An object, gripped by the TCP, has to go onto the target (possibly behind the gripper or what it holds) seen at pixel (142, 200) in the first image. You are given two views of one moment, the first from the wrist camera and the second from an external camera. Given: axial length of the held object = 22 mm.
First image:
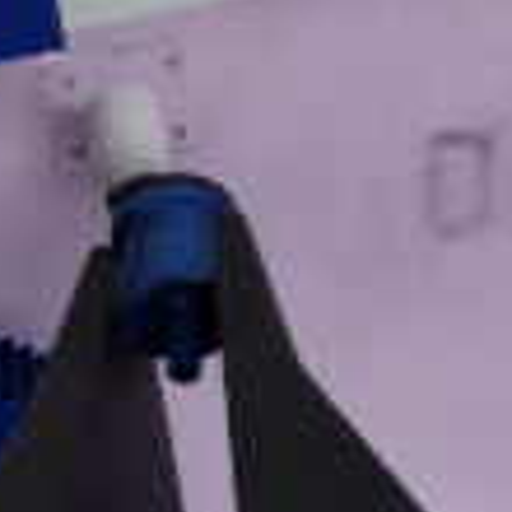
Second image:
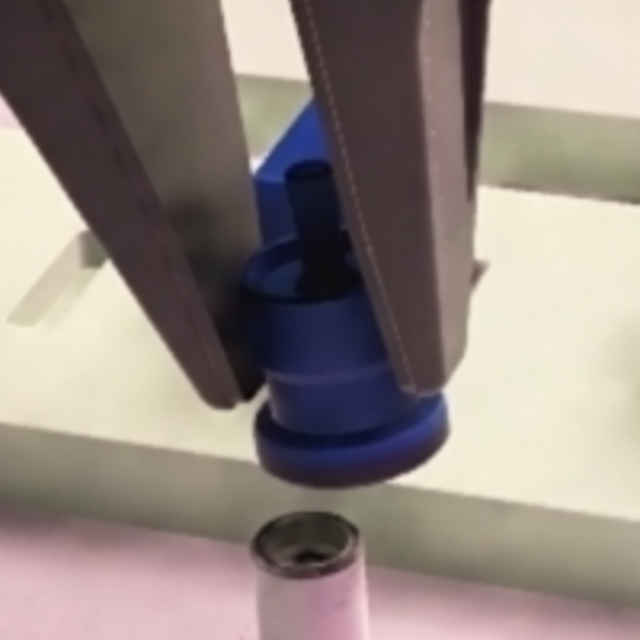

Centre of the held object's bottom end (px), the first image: (174, 218)
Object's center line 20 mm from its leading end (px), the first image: (183, 359)
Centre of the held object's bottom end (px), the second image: (354, 447)
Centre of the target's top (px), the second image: (306, 540)
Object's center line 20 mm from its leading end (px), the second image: (312, 193)
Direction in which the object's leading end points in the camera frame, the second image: [0.16, 0.86, 0.48]
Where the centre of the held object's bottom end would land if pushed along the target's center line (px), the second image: (359, 519)
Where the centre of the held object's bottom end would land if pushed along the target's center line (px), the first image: (164, 175)
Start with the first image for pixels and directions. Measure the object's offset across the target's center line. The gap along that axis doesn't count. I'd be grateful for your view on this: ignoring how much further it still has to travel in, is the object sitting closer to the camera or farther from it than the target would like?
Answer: closer
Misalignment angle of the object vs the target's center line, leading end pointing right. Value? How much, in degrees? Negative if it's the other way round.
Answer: 7.4
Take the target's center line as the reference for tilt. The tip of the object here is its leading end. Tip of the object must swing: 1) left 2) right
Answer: 1
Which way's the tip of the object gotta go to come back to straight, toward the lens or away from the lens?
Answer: Toward
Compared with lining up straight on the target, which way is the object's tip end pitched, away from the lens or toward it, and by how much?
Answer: Away from the lens, 5.4°
